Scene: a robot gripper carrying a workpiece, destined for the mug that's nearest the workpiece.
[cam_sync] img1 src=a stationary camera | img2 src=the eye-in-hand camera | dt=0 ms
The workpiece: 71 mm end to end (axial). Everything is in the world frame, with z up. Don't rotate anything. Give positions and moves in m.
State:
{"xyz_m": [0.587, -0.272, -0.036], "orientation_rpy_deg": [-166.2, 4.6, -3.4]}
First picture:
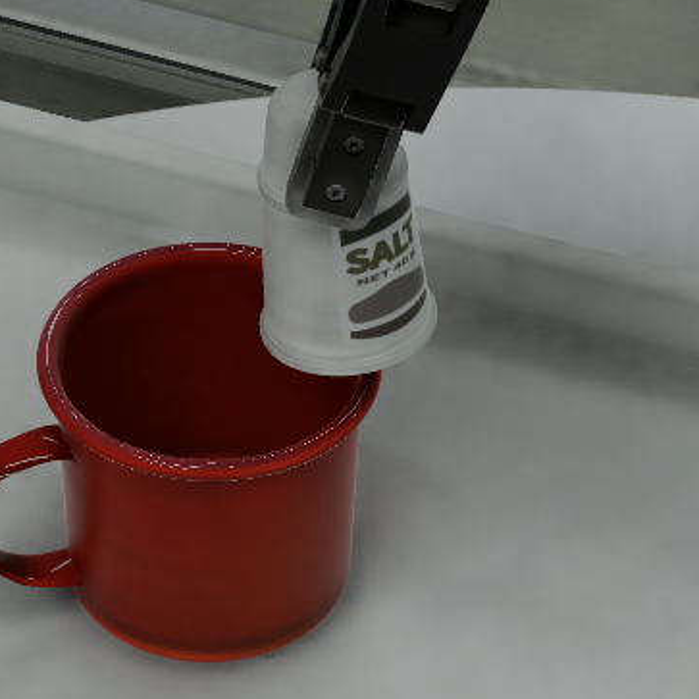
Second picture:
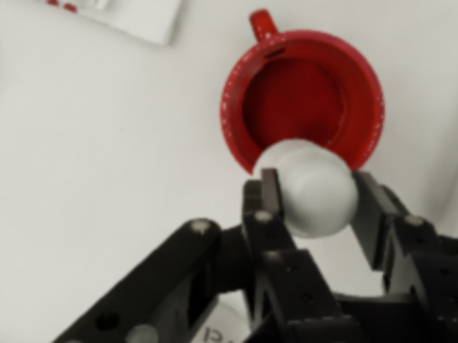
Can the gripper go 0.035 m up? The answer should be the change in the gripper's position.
[0.000, 0.000, 0.035]
